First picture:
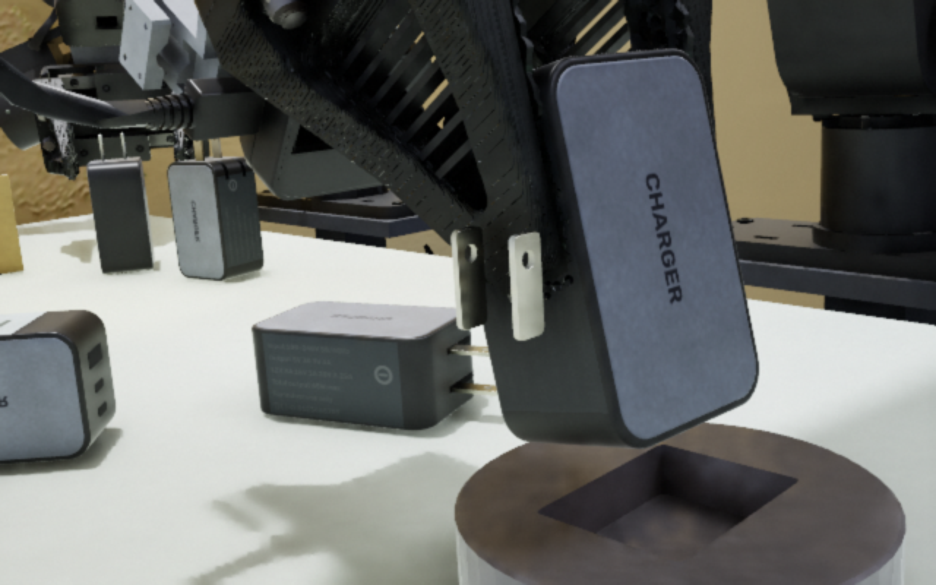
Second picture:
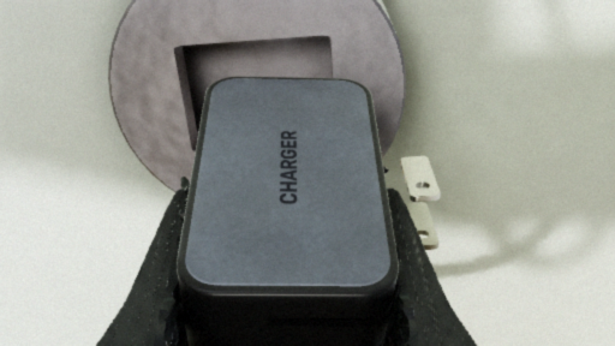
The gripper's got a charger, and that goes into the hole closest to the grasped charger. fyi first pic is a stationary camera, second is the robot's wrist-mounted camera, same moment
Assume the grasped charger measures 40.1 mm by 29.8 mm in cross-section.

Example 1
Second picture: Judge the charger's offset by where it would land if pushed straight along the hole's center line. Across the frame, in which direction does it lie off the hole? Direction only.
right
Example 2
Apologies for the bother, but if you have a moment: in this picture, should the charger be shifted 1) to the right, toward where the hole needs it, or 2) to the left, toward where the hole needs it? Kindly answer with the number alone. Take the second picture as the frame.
2
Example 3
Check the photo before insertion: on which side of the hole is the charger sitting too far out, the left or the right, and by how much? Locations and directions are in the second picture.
The right, 8.8 mm
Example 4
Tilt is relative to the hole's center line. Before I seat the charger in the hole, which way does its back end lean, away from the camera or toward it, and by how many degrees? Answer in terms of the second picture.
Away from the camera, by 12.3 degrees.
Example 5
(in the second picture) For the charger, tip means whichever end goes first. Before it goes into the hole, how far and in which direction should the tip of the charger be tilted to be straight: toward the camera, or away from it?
12.3° away from the camera
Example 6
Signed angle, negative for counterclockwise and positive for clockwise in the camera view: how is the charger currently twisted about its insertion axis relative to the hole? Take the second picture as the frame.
5.9°
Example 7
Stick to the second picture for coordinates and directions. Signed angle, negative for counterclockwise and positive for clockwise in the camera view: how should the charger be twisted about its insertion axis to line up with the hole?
-5.9°
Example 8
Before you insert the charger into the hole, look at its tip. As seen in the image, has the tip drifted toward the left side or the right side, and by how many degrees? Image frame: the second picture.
The left side, 1.8 degrees
